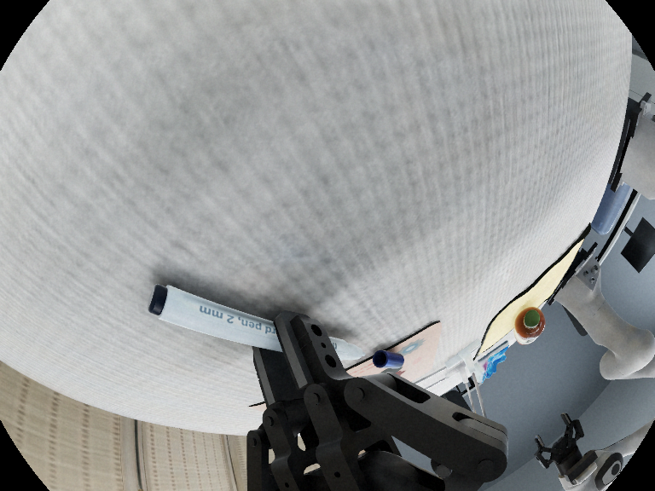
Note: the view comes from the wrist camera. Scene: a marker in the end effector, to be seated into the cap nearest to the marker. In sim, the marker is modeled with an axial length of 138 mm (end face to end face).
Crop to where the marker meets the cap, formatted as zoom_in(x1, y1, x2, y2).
zoom_in(310, 310, 410, 410)
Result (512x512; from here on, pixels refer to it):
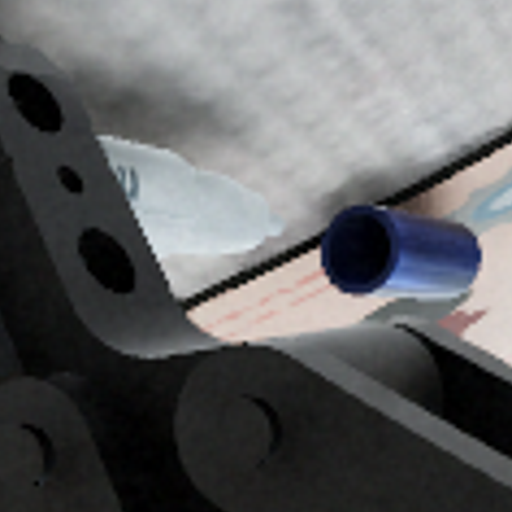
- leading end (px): (275, 225)

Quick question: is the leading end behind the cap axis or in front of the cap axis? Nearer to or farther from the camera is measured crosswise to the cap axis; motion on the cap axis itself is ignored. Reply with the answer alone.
in front
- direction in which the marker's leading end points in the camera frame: [0.66, 0.41, 0.63]
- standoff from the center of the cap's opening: 32.2 mm
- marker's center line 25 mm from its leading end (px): (162, 206)
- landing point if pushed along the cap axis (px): (391, 241)

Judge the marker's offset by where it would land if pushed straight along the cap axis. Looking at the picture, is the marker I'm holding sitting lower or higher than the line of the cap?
higher

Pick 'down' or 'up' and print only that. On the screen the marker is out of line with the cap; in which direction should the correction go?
down
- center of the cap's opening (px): (358, 249)
